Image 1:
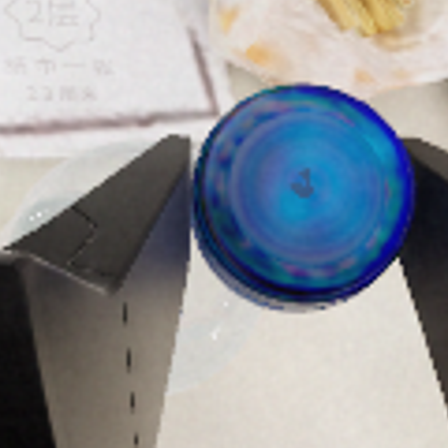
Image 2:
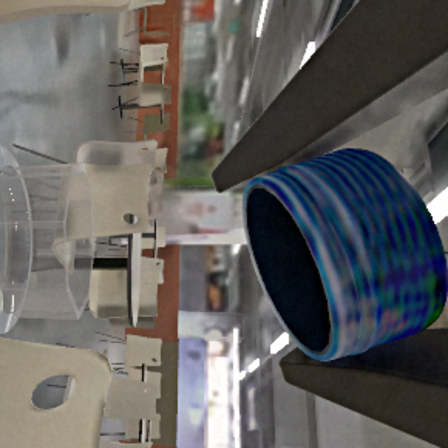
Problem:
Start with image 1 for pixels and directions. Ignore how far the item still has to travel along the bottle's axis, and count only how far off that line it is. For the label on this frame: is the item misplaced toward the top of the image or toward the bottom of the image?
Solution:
Top
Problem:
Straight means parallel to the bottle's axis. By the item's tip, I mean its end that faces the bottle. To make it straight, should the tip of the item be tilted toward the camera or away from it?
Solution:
The tip should be tilted 18.3° toward the camera.
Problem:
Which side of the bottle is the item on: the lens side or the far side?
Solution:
the far side
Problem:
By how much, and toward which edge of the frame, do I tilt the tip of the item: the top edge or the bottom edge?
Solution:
9.2° toward the top edge
